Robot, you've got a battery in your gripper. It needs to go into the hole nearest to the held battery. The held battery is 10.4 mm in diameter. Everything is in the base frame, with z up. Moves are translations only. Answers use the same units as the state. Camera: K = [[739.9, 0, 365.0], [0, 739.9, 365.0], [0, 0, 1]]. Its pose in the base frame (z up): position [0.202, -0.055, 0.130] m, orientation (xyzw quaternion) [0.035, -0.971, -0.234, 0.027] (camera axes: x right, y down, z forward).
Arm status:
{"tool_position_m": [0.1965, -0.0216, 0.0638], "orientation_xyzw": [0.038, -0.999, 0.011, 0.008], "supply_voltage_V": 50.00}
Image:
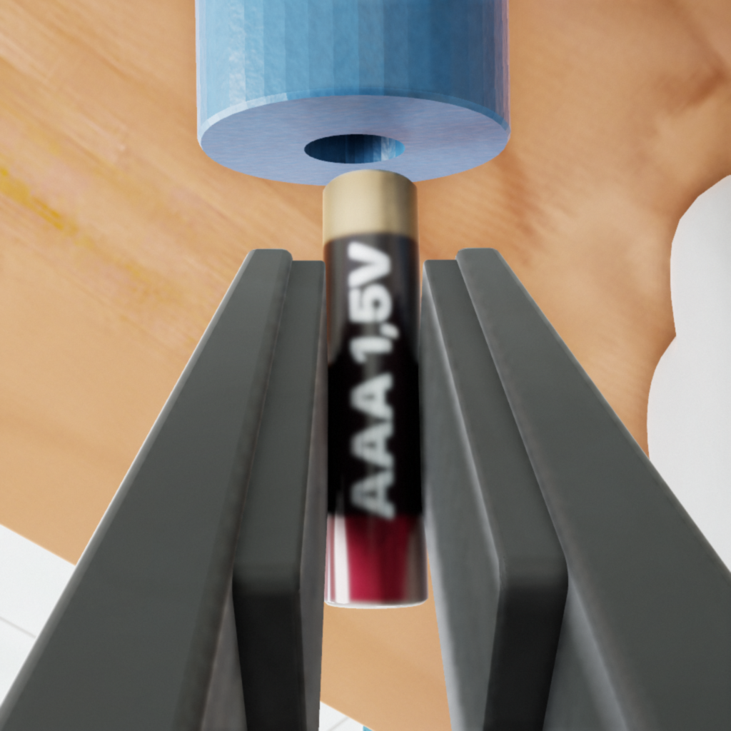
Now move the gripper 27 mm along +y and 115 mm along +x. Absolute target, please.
[0.3115, 0.0054, 0.0638]
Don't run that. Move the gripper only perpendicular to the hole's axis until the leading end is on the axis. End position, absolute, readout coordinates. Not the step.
[0.1980, -0.0203, 0.0615]
